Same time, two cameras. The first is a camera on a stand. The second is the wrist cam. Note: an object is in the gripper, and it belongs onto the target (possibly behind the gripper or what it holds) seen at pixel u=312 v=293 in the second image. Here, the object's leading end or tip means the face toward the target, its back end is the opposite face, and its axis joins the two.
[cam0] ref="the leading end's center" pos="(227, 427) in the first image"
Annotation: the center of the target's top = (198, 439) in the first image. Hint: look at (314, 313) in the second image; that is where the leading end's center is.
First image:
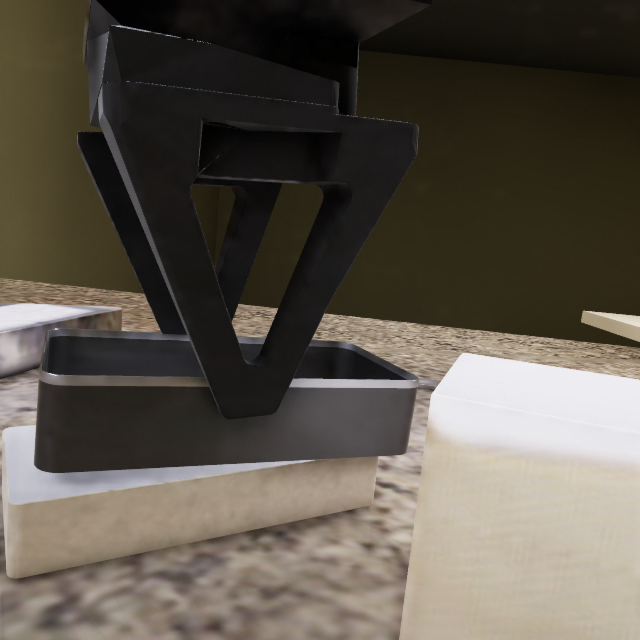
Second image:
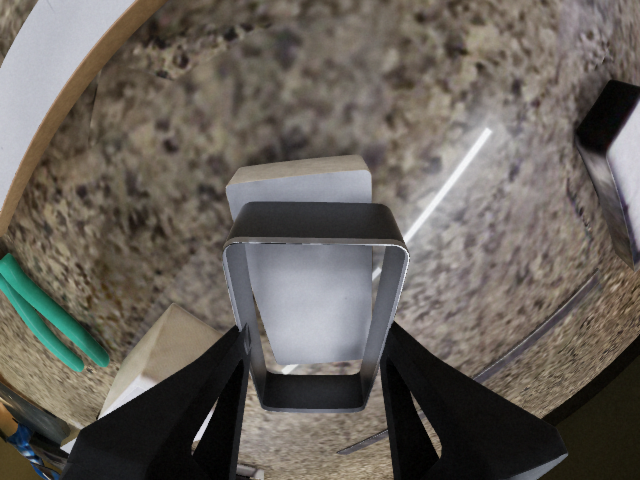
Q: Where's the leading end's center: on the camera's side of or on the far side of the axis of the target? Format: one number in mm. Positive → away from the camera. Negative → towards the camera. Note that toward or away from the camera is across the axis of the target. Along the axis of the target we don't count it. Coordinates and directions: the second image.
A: 8.7

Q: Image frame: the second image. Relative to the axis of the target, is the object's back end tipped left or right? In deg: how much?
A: Left, 1°

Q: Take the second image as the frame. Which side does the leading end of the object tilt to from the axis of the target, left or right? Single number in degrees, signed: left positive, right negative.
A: -1

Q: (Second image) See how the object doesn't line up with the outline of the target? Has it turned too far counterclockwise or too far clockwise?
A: clockwise

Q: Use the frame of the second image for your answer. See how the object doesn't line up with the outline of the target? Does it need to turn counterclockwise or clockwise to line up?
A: counterclockwise

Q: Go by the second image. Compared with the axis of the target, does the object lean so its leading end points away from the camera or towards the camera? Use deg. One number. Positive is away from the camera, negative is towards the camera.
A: -2

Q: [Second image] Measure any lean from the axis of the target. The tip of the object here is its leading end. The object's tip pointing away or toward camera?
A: toward

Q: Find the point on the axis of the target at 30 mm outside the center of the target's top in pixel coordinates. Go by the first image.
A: (205, 342)

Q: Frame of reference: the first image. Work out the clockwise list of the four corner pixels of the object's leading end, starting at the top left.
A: (42, 401), (340, 400), (414, 454), (32, 475)

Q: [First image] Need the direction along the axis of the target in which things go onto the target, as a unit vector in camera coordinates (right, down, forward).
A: [-0.10, 0.98, 0.15]

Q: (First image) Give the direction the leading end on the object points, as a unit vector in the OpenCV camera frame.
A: [-0.13, 0.98, 0.15]

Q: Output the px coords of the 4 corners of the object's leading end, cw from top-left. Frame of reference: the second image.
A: (237, 201), (395, 203), (360, 374), (266, 373)

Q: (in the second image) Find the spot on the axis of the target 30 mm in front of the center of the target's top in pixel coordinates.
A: (313, 351)

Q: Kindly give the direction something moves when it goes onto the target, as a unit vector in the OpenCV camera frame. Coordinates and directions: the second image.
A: [-0.02, -0.53, 0.85]

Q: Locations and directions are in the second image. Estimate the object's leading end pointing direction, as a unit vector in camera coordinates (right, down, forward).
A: [-0.01, -0.55, 0.83]

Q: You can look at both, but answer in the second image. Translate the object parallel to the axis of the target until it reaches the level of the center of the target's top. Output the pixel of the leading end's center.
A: (314, 308)

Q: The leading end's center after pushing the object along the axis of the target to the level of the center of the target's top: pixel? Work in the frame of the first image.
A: (226, 436)
